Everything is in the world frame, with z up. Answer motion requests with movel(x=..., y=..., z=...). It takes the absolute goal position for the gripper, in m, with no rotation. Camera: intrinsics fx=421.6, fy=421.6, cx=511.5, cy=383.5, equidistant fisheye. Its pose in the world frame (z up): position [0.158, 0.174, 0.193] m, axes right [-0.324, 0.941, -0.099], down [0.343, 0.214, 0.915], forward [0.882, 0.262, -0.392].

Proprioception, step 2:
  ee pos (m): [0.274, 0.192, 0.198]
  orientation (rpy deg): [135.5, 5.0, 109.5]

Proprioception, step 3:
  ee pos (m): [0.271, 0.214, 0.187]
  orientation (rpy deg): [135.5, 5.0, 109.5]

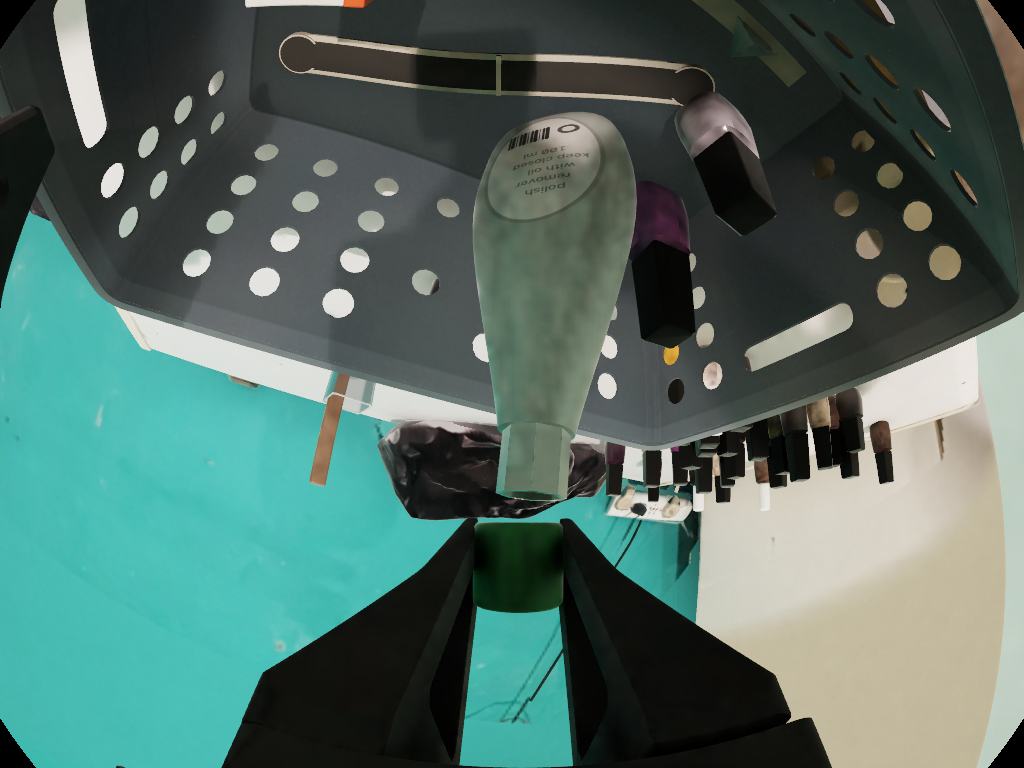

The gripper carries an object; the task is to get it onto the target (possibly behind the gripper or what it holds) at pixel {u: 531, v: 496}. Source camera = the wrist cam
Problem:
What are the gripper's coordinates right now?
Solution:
[0.271, 0.214, 0.187]
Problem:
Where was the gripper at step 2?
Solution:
[0.274, 0.192, 0.198]
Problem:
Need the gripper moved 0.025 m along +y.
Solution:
movel(x=0.271, y=0.239, z=0.187)
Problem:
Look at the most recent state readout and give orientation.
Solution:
[135.5, 5.0, 109.5]
